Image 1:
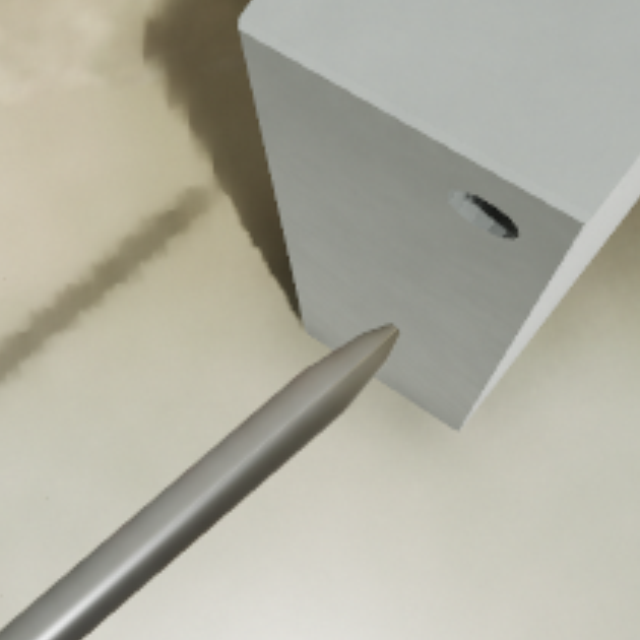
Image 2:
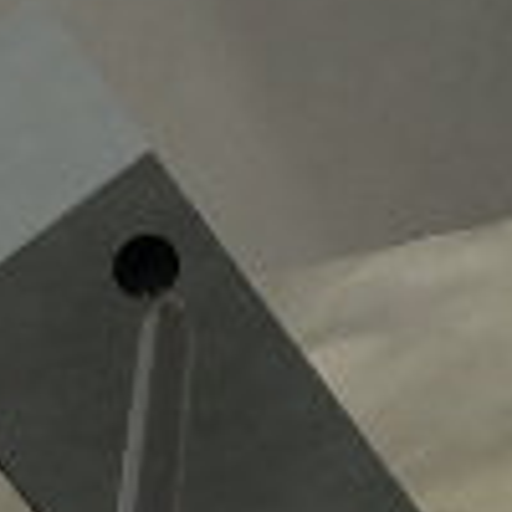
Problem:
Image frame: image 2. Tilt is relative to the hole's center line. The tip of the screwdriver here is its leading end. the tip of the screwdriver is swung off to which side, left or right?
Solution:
right
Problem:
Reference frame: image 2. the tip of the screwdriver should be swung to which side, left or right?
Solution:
left
